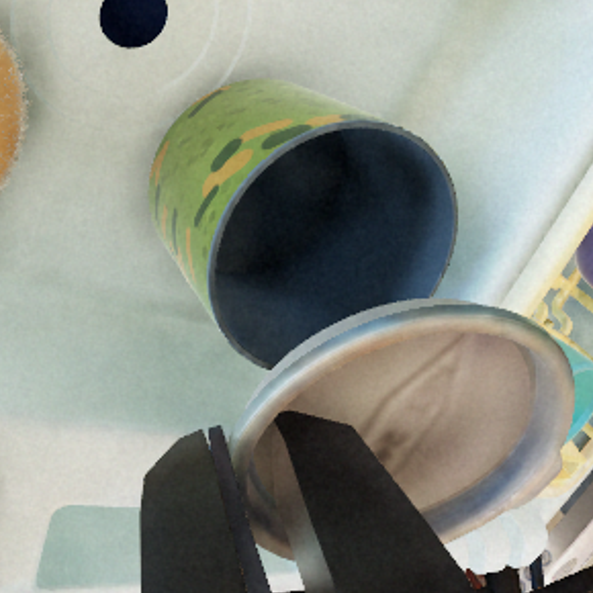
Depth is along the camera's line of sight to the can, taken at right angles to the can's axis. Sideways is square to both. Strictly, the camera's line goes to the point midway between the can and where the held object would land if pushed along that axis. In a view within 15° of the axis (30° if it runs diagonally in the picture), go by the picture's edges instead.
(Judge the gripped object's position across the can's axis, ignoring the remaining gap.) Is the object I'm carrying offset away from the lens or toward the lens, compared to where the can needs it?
It's offset away from the lens.
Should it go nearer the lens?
Yes
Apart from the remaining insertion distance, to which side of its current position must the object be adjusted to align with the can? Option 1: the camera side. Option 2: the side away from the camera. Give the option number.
1
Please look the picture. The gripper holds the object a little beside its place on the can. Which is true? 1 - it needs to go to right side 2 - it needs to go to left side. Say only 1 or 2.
1
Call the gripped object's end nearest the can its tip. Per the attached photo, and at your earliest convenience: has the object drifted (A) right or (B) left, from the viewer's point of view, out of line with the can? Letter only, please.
B
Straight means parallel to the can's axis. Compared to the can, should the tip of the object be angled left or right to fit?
Left.
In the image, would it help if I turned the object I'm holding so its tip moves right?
No
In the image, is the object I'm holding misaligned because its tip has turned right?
Yes
